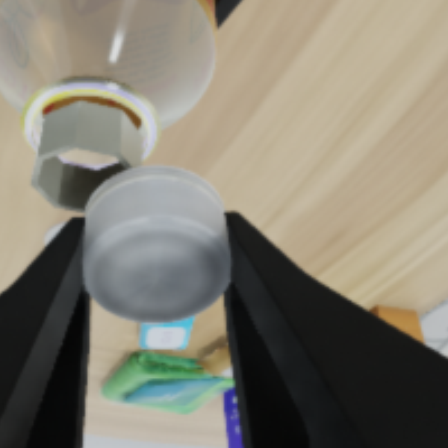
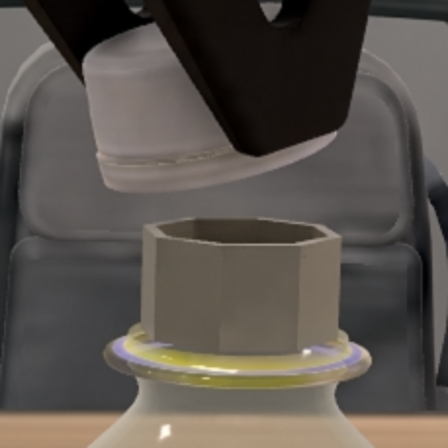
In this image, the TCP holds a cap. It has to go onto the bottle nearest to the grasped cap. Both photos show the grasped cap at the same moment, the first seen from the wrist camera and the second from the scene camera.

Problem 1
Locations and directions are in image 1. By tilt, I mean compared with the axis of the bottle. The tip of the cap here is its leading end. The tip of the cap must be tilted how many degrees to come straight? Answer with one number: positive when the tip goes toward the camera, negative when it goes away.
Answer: +15°
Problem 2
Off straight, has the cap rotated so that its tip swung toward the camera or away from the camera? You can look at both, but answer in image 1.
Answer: Away from the camera
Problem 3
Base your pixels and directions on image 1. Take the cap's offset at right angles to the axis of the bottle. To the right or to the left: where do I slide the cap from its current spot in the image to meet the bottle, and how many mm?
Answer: To the left, 15.0 mm
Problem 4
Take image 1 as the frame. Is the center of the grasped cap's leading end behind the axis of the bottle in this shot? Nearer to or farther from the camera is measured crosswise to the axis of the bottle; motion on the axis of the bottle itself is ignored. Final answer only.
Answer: yes
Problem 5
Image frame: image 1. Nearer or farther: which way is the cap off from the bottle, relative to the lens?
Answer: Farther
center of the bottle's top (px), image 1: (85, 182)
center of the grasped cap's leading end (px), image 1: (155, 224)
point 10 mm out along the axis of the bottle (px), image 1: (81, 220)
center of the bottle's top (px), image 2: (241, 230)
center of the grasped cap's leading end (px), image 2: (220, 155)
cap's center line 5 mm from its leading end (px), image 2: (212, 116)
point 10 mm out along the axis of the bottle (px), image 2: (244, 147)
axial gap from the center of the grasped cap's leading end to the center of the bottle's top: 0.0072 m
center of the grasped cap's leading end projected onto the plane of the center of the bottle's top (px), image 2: (219, 212)
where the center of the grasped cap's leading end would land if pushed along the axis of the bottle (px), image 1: (155, 197)
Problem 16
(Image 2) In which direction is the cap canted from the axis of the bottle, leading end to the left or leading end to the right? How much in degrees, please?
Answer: right, 14°
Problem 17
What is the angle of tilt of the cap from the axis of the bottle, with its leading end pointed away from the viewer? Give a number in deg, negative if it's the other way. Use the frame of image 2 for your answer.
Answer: 7
